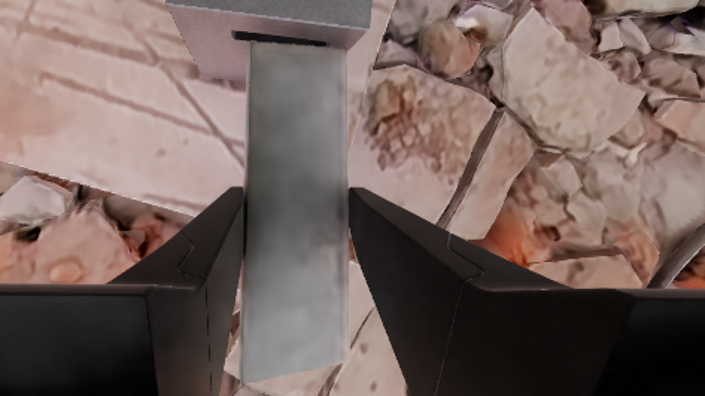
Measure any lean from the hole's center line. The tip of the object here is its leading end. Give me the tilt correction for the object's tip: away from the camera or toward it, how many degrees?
Away from the camera, 6°
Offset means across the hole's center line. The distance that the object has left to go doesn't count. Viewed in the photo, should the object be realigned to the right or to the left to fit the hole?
Left
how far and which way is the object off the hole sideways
5.2 mm right
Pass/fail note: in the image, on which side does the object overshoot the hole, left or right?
Right
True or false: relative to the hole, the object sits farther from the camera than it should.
False
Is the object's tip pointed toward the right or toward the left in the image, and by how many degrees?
Toward the left, 6°
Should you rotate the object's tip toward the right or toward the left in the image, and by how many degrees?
Toward the right, 6°
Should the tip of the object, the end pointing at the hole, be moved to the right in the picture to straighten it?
Yes
